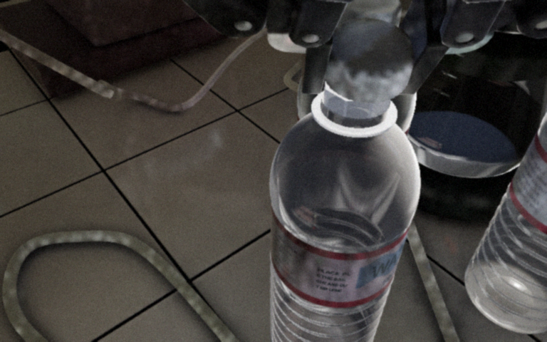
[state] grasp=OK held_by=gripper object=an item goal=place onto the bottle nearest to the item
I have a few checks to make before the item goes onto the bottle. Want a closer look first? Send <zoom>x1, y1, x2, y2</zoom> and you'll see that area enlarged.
<zoom>300, 0, 430, 130</zoom>
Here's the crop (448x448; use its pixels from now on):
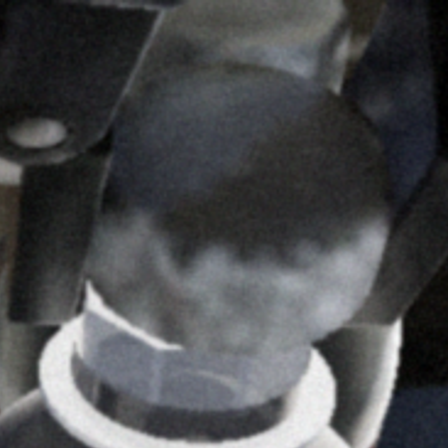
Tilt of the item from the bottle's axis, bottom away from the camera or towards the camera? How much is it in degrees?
14° away
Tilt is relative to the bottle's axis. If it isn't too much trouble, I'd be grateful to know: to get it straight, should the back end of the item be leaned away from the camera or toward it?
Away
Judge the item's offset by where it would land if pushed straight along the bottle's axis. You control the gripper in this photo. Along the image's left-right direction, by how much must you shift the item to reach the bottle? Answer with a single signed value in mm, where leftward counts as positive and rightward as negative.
+1.7 mm
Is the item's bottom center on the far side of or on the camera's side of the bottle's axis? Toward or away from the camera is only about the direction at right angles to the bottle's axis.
camera's side
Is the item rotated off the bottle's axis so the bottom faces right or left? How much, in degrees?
3° left
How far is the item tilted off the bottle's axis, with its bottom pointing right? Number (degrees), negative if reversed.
-3
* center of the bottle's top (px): (198,288)
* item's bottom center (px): (223,245)
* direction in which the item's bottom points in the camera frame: [0.00, 0.54, 0.84]
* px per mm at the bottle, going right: 9.8
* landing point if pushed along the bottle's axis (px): (214,300)
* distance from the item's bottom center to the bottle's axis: 2.6 mm
